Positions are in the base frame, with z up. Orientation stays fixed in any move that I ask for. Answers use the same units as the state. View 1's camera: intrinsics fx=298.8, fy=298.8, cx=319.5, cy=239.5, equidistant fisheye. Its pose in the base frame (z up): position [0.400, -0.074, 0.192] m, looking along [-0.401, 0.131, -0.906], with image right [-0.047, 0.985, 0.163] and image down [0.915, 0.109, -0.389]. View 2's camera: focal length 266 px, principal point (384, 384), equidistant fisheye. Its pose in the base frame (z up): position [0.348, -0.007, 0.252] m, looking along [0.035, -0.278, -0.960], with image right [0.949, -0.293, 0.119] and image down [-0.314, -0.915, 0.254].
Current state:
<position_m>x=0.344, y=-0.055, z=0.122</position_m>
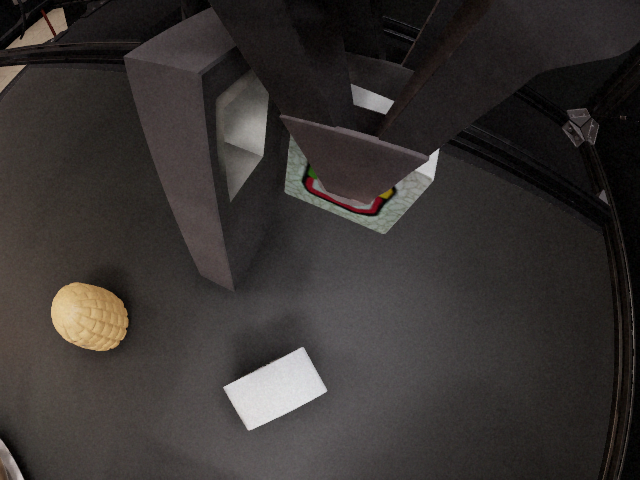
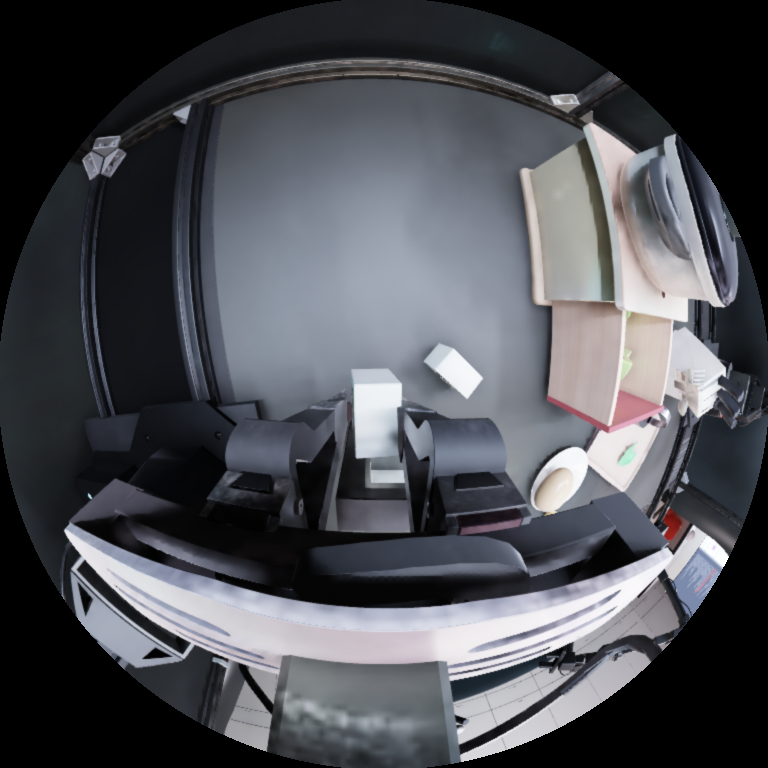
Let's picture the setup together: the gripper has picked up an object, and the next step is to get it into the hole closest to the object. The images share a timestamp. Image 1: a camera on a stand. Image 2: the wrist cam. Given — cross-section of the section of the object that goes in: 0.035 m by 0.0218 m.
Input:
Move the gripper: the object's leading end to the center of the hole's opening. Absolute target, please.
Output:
x=0.349, y=-0.070, z=0.125
